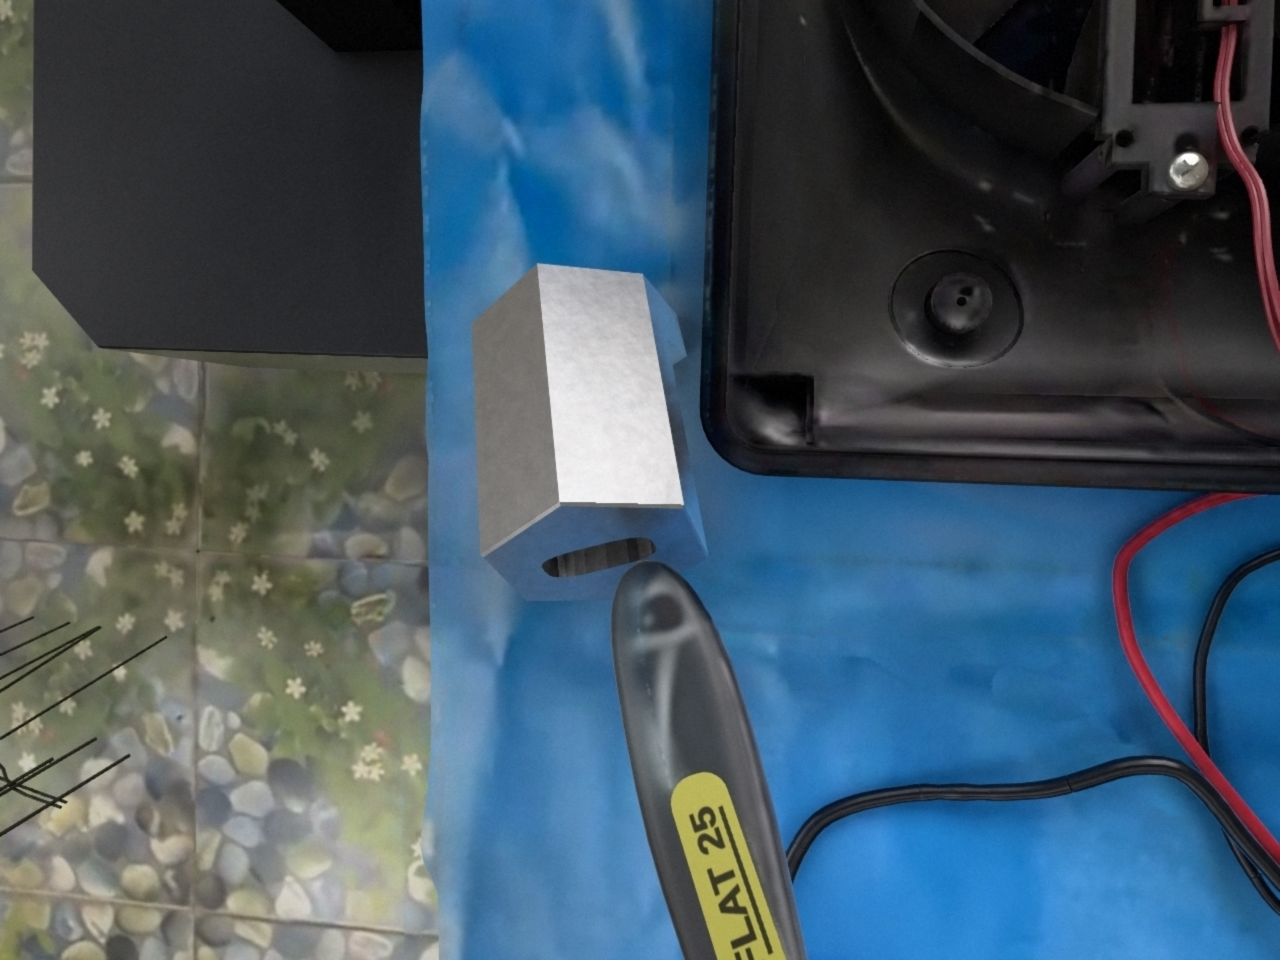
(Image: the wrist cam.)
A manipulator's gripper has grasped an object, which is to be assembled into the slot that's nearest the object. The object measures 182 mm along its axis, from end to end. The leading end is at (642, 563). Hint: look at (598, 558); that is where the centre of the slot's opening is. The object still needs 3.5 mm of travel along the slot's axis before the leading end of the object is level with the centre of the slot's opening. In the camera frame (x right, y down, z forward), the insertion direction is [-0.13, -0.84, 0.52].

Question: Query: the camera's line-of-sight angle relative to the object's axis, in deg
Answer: 64

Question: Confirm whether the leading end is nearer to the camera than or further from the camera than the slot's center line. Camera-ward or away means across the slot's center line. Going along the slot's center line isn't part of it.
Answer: nearer

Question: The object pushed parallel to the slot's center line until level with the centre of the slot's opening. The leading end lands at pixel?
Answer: (639, 546)

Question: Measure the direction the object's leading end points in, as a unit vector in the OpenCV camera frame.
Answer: [-0.23, -0.82, 0.52]

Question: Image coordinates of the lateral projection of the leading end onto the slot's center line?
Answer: (600, 574)

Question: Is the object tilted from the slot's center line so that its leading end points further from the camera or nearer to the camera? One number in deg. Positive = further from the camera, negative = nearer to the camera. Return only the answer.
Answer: 0

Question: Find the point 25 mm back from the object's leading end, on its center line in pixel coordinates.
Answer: (676, 693)

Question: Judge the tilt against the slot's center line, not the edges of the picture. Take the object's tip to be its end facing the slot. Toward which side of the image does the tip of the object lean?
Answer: Left

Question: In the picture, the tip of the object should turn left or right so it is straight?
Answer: right
